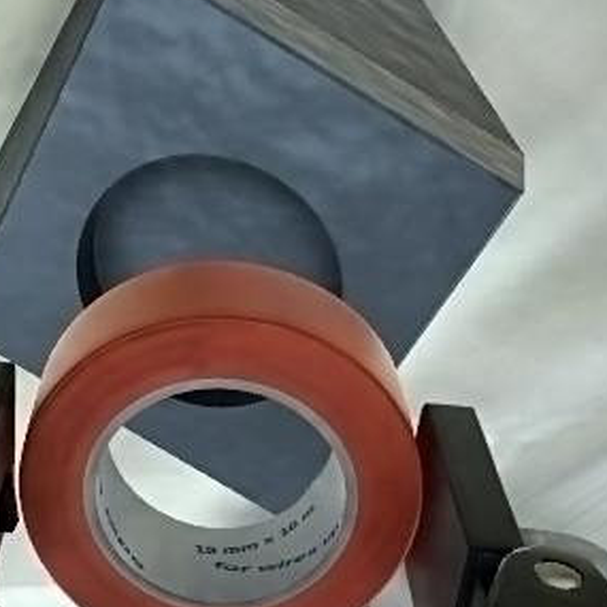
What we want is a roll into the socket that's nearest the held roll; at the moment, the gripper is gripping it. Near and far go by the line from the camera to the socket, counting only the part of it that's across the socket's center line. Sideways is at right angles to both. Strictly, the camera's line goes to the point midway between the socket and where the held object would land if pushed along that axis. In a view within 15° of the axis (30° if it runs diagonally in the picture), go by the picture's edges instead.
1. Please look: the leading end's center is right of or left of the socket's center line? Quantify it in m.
0.0128 m right

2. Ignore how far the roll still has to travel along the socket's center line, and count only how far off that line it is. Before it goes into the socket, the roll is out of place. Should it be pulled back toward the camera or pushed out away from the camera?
Pushed out

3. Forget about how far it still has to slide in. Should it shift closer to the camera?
No

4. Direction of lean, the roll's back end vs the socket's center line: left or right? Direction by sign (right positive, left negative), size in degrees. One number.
10

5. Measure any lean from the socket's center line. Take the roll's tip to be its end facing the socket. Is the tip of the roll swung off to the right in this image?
No.

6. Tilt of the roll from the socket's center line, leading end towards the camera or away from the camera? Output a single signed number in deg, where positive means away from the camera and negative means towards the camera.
6

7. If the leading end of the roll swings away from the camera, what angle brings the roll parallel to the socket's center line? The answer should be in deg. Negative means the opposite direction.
-6

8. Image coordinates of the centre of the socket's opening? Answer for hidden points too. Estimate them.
(206,286)

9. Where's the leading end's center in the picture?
(220,430)

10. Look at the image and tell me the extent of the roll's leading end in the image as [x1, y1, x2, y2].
[37, 259, 405, 581]

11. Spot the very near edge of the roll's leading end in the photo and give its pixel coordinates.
(300,270)

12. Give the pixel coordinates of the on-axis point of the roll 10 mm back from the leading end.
(219,464)

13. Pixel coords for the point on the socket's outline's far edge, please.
(155,392)

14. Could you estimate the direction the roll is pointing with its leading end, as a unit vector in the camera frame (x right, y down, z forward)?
[0.01, -0.50, 0.87]

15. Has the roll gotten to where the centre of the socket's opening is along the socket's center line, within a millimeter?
No

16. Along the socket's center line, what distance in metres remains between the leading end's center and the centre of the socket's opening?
0.0745 m

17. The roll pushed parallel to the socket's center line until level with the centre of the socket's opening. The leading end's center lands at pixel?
(298,248)

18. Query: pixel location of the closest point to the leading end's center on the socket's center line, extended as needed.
(101,472)
